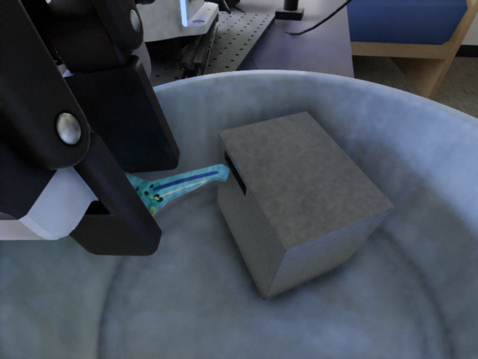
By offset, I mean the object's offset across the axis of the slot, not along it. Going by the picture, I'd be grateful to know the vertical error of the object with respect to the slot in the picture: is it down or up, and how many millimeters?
Up, 2 mm

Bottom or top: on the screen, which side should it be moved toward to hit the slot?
bottom

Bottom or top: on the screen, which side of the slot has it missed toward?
top

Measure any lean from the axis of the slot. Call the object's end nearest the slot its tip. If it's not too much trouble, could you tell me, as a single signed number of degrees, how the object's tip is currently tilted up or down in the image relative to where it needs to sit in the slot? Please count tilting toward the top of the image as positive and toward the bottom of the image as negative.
+2°

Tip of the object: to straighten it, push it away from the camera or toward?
Toward

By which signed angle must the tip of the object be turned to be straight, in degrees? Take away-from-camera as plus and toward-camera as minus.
-7°

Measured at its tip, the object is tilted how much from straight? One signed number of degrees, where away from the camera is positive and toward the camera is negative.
+7°
